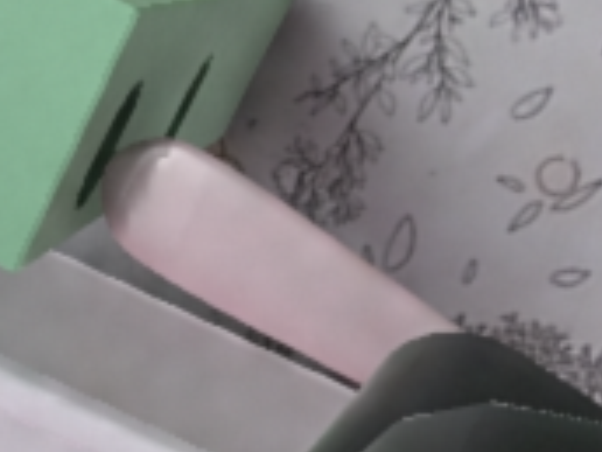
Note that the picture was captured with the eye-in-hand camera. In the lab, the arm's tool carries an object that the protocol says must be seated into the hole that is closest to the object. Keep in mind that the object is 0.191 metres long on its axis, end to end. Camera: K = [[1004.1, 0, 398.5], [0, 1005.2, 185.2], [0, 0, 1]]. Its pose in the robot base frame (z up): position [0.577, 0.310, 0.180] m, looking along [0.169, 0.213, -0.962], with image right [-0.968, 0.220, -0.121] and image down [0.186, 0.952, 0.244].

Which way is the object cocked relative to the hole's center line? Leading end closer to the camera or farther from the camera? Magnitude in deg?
3.1° farther

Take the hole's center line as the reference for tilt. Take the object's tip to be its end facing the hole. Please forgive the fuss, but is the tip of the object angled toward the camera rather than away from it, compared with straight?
No

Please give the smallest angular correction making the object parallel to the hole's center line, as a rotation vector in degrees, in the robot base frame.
[-2, -2, 0]

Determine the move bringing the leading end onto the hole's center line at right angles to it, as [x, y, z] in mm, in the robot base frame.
[-1.4, -1.5, -0.9]

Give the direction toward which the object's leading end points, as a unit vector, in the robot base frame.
[0.74, -0.67, -0.06]

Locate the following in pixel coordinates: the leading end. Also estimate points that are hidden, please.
(106, 167)

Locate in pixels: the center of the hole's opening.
(108, 146)

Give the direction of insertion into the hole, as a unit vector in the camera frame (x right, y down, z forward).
[-0.87, -0.50, -0.02]

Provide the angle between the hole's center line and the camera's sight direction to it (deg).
75.9

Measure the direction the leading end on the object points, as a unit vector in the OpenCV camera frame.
[-0.86, -0.51, 0.04]

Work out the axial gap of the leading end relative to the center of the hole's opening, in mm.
1.1

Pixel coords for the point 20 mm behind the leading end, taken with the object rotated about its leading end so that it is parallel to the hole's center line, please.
(253, 251)

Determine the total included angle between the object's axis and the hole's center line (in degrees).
3.3
